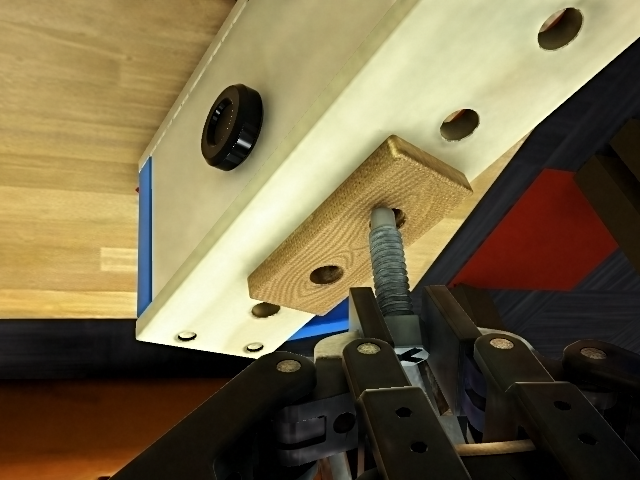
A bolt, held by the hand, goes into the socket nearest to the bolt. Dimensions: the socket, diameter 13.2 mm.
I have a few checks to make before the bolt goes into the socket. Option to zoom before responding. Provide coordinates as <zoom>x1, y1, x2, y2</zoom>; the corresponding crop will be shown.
<zoom>270, 140, 450, 320</zoom>
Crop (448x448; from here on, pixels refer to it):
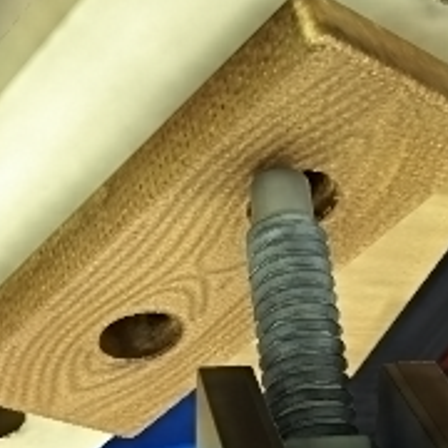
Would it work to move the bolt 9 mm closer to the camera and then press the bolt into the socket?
No. That move goes the wrong way. Swing the bolt's tail end 10 degrees right and 4 degrees closer to the camera, pivoting on its leading end. Shift the bolt 9 mm farther from the camera. Then push it straight in.
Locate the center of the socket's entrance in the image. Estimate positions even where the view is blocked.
(293, 202)
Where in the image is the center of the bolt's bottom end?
(278, 182)
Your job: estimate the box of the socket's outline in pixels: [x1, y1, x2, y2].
[249, 172, 336, 231]
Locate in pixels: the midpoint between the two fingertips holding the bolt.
(313, 440)
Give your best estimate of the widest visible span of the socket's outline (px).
90
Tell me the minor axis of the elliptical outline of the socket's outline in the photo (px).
54
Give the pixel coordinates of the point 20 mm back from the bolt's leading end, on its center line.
(295, 307)
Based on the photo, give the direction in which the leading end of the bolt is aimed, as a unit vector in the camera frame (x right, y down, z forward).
[-0.05, -0.85, 0.53]
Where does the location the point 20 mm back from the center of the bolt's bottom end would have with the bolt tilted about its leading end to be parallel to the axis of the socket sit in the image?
(318, 295)
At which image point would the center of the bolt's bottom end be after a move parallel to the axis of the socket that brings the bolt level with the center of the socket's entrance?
(272, 167)
